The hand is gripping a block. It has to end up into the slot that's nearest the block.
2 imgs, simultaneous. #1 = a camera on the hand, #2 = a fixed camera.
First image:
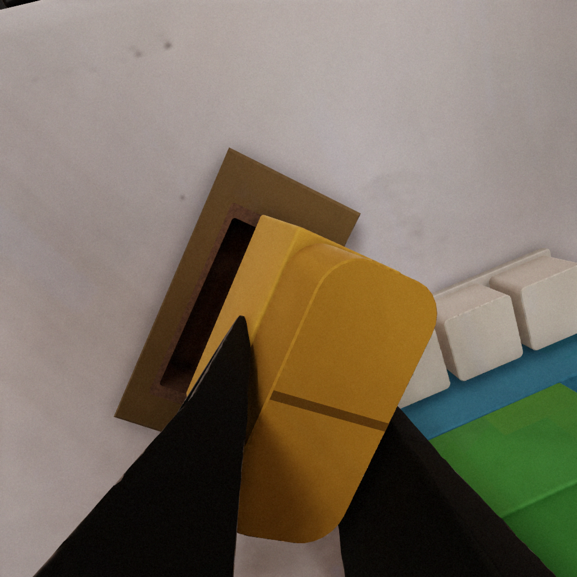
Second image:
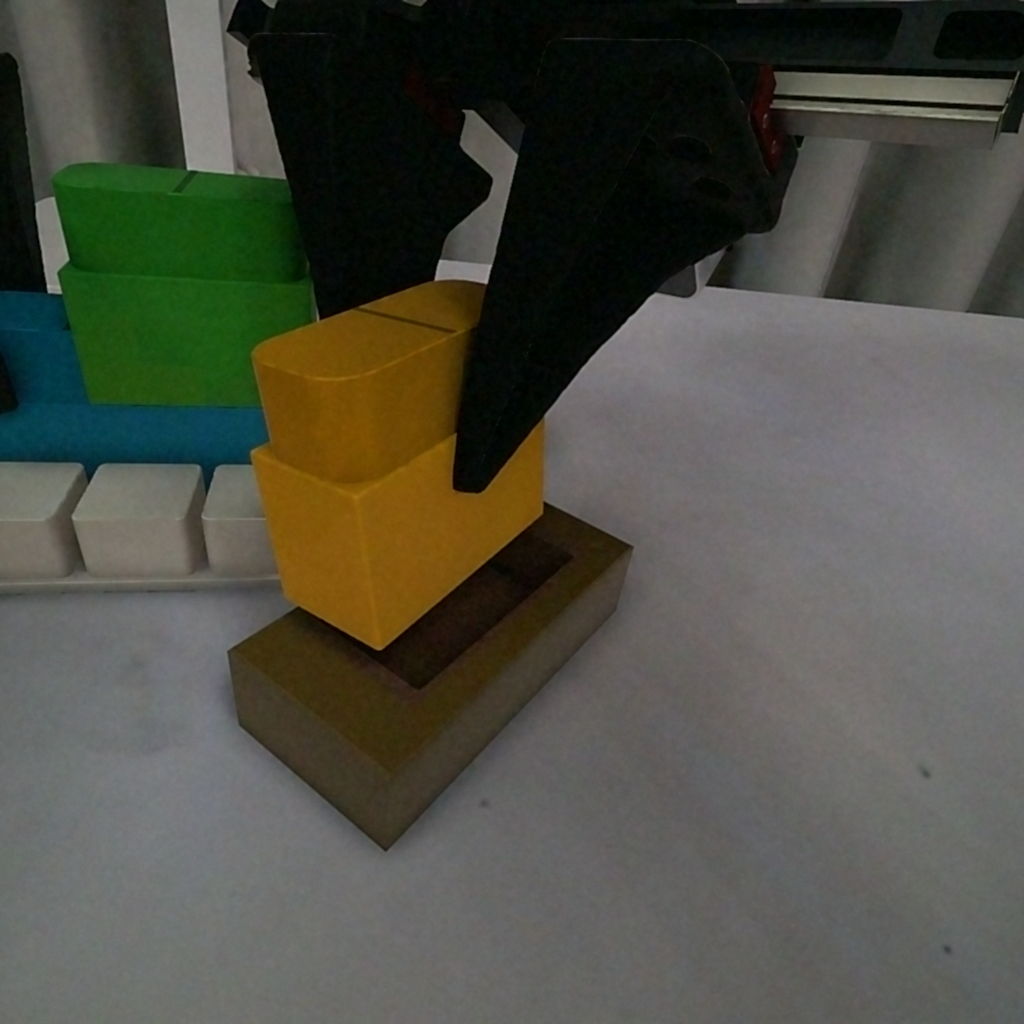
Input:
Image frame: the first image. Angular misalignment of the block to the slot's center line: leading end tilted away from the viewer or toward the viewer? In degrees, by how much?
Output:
1 degree toward
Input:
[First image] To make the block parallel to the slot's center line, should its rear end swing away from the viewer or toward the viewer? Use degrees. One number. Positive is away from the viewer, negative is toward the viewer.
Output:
-1
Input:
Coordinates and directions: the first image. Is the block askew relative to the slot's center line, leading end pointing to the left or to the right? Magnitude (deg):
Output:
7 degrees left
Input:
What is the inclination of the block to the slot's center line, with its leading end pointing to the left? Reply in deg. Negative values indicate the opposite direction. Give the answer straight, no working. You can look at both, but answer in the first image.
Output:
+7
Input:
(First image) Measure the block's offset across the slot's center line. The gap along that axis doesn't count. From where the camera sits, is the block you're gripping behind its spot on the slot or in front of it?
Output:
In front
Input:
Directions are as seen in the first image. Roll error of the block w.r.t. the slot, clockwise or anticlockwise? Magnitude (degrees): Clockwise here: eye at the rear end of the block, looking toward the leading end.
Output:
1 degree anticlockwise
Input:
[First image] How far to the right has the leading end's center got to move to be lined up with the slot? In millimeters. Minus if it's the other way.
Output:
-8.7
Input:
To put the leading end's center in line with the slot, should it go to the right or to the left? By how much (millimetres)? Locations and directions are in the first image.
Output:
8.7 mm left
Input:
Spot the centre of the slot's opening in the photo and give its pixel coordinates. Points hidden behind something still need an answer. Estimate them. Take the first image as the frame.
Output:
(237, 320)
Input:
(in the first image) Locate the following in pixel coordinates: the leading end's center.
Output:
(265, 321)
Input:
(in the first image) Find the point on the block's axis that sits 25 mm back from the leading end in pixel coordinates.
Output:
(286, 350)
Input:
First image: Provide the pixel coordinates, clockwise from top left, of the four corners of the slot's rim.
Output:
(233, 216), (318, 256), (242, 413), (158, 384)
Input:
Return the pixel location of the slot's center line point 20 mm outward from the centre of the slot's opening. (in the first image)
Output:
(240, 341)
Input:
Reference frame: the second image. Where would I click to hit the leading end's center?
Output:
(424, 552)
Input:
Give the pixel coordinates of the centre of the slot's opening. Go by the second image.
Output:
(457, 585)
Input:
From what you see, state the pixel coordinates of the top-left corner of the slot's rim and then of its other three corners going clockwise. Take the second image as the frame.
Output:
(317, 619), (485, 508), (574, 556), (418, 691)
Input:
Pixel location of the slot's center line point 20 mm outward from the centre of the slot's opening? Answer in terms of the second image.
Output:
(464, 522)
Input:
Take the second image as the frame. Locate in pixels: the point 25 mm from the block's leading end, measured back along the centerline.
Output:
(416, 462)
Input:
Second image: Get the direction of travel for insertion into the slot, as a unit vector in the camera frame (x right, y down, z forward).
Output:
[-0.12, 0.81, 0.57]
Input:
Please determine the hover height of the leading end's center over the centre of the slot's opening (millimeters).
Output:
10.8
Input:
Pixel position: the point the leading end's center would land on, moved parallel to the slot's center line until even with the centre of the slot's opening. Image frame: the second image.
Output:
(422, 585)
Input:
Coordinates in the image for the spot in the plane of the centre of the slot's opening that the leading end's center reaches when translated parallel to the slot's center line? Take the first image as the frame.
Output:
(262, 311)
